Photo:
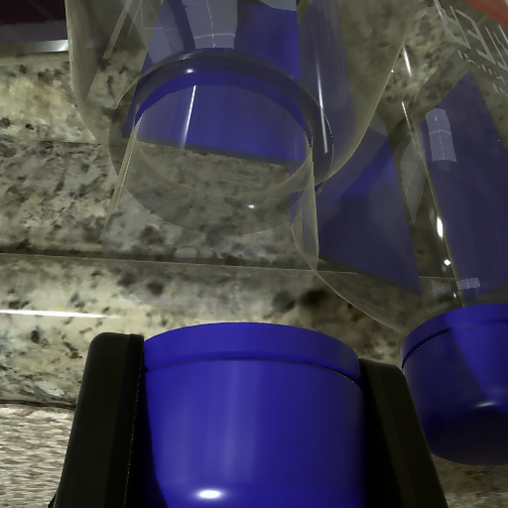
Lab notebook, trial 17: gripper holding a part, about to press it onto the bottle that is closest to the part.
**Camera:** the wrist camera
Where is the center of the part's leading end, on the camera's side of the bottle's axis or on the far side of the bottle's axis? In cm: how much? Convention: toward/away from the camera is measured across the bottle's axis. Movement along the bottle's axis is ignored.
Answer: Far side, 1.64 cm
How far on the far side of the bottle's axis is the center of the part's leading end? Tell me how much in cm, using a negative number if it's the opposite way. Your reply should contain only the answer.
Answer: 1.64
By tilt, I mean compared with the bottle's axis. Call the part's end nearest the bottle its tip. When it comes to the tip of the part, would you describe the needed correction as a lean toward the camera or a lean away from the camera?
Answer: Away
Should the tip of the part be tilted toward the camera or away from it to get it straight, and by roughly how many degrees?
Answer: Away from the camera, 10°
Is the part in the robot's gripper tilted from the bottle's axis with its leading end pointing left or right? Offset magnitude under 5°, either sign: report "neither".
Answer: neither
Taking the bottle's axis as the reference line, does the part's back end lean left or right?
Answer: Right
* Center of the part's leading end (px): (245, 366)
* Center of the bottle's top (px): (210, 260)
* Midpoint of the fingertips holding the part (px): (238, 385)
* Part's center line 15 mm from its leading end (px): (243, 485)
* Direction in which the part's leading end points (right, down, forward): [0.01, -0.86, 0.51]
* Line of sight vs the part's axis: 71°
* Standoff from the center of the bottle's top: 0.48 cm
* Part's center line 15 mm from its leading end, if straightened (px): (240, 479)
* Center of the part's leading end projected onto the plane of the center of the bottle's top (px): (246, 336)
